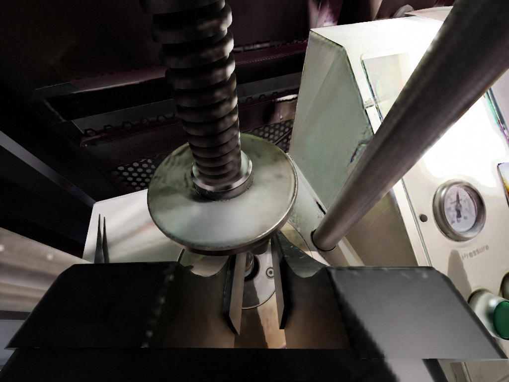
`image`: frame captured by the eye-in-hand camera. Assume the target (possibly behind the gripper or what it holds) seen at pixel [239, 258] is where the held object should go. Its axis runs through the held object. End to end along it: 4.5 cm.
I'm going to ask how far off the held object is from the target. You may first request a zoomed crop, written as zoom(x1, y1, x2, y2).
zoom(200, 180, 300, 280)
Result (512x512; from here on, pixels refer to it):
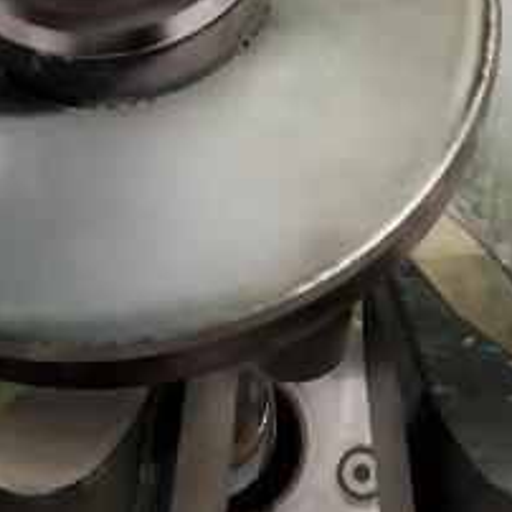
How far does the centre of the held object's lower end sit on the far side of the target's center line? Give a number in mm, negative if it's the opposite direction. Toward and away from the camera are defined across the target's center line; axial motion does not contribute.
5
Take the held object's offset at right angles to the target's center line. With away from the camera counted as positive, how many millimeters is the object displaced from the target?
5 mm
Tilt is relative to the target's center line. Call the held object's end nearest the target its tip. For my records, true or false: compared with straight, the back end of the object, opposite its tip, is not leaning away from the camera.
False
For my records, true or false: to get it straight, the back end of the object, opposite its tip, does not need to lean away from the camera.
True
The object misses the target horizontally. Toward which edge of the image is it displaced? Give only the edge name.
right
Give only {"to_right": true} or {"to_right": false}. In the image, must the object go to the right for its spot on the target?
{"to_right": false}
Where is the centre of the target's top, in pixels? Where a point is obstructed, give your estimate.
(201, 400)
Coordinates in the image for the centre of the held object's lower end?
(296, 332)
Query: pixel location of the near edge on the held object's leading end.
(305, 385)
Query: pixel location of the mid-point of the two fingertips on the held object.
(294, 228)
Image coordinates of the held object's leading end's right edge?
(350, 324)
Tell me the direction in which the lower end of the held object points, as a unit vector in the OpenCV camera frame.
[0.02, 0.69, 0.72]
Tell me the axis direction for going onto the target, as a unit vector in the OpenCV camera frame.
[0.01, 0.59, 0.80]
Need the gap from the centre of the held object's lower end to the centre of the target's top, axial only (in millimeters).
11 mm
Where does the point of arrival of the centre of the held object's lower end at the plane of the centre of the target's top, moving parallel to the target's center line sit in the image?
(296, 355)
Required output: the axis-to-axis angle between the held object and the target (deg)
7.5 degrees
